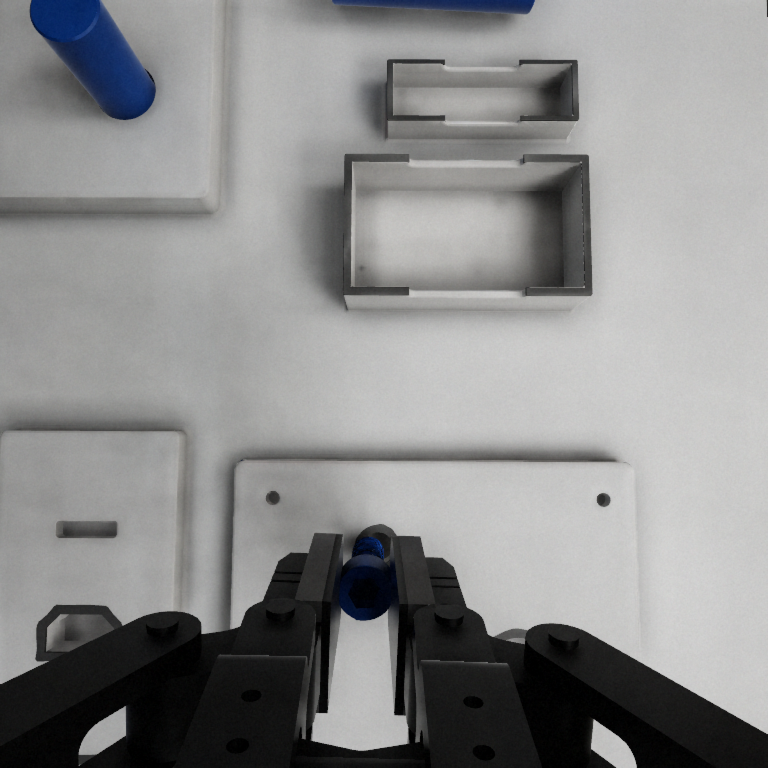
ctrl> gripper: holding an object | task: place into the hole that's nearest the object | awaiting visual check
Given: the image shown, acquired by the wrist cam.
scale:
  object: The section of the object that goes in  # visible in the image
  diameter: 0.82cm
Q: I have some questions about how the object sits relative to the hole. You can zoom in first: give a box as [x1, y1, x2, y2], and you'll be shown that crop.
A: [330, 500, 430, 600]
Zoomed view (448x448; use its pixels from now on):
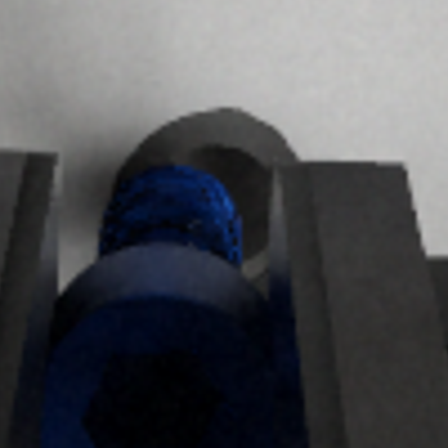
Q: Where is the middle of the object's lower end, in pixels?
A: [170, 230]
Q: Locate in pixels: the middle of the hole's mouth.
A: [214, 219]
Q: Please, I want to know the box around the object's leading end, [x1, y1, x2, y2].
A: [100, 161, 241, 298]
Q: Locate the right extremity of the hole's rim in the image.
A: [287, 219]
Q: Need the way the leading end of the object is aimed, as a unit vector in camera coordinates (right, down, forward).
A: [0.00, -0.09, 1.00]
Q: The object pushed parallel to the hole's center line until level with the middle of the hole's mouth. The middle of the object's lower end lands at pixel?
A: [172, 221]
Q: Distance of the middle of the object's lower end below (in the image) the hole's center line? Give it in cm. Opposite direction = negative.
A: 0.01
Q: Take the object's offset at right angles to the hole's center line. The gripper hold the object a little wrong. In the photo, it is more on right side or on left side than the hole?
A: Left side
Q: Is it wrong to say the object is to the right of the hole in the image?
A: Yes
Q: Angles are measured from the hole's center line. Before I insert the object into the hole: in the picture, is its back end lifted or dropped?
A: Dropped
